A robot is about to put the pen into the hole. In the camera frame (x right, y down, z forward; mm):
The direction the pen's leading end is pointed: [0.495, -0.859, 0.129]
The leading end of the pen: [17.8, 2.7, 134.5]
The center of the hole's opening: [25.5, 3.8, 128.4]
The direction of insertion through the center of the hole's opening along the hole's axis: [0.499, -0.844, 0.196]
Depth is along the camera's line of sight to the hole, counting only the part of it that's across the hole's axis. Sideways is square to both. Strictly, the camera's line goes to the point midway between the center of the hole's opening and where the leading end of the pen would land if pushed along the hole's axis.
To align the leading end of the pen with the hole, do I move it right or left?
right
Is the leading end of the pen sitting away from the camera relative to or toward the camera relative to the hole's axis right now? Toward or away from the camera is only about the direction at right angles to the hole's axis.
away
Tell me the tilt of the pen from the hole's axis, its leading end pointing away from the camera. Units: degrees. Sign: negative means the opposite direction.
-4.0
